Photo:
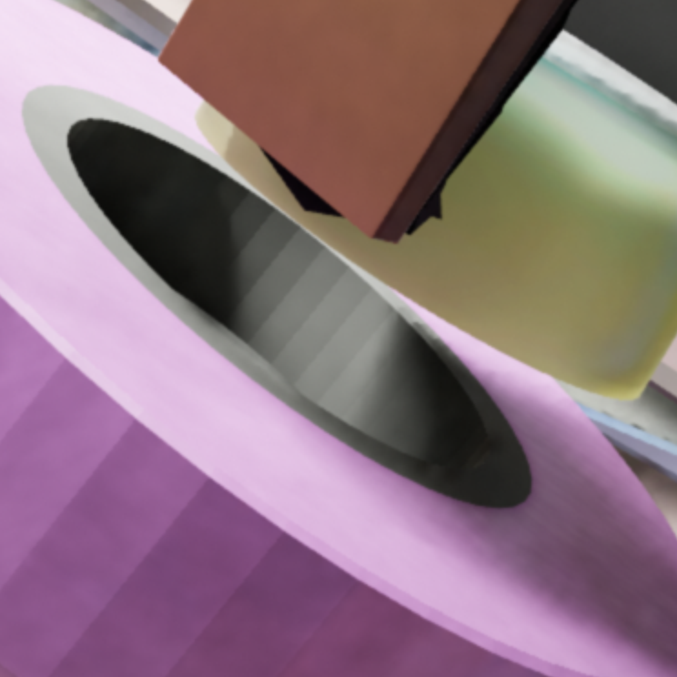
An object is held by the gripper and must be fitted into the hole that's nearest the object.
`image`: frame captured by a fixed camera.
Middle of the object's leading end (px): x=418, y=248
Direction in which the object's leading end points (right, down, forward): [-0.52, 0.84, 0.15]
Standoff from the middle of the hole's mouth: 12 mm
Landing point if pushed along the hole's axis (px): x=338, y=348
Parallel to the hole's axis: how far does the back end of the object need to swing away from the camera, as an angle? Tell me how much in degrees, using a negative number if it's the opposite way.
-2.4
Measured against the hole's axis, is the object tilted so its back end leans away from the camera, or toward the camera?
Away
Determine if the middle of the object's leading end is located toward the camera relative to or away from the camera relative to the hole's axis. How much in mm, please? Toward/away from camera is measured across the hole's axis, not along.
Toward, 4 mm
